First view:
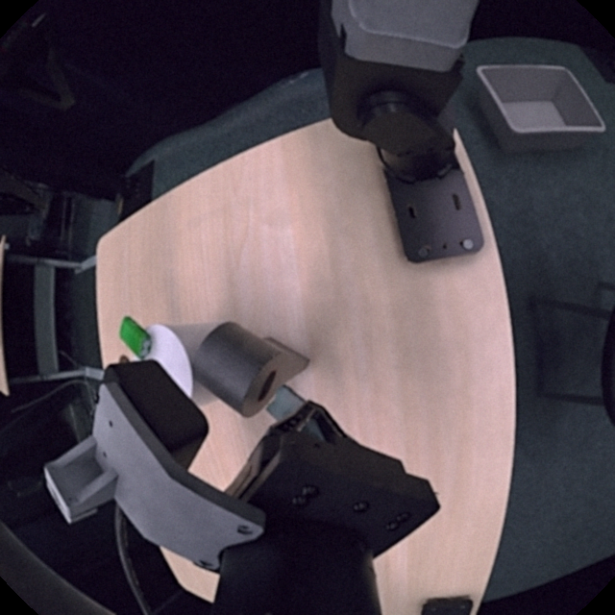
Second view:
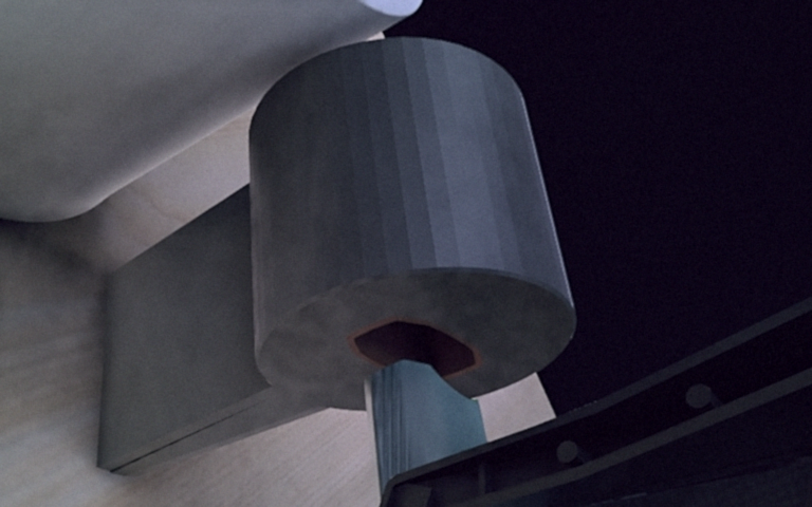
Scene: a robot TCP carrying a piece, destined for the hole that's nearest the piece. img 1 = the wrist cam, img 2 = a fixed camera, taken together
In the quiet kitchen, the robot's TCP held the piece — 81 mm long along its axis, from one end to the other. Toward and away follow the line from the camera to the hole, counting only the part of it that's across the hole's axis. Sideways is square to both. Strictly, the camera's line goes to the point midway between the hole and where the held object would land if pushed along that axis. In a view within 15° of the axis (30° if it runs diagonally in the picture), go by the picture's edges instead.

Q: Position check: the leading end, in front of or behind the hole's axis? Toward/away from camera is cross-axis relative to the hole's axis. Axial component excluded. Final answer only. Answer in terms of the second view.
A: in front
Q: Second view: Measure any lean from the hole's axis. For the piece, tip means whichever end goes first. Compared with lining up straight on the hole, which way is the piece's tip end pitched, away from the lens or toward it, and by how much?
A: Away from the lens, 9°
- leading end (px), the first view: x=275, y=396
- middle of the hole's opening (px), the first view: x=267, y=386
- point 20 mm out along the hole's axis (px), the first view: x=290, y=401
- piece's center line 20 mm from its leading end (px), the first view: x=296, y=415
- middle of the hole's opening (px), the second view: x=417, y=351
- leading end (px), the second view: x=424, y=396
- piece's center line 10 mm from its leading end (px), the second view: x=432, y=450
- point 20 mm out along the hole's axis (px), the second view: x=432, y=462
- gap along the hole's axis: 0.010 m
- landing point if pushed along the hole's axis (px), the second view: x=417, y=344
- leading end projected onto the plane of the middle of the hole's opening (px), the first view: x=264, y=389
